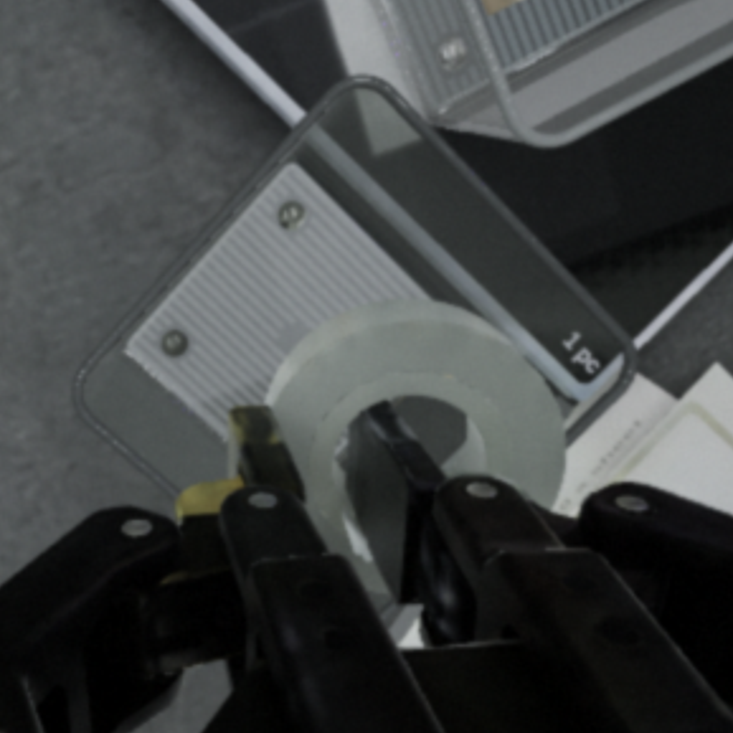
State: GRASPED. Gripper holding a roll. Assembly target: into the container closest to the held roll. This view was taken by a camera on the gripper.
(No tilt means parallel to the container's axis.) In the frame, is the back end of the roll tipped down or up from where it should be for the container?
down
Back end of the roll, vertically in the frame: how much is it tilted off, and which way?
6.5°, down
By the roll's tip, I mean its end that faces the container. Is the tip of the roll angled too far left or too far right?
Too far right
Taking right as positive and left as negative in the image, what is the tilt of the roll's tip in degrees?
10.8°
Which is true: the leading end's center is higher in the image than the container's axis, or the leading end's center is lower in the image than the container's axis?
lower
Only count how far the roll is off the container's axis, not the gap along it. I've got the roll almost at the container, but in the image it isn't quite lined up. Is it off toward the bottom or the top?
bottom
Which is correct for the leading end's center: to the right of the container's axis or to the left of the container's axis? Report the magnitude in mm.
0.0 mm
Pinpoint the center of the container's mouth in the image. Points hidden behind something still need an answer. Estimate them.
[357, 380]
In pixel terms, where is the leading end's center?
[396, 430]
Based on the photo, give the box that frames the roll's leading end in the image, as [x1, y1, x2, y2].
[261, 297, 538, 550]
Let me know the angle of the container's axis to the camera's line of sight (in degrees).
19.0°
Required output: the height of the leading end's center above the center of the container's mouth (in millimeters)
29.9 mm
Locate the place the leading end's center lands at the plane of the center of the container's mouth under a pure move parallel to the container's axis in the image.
[356, 400]
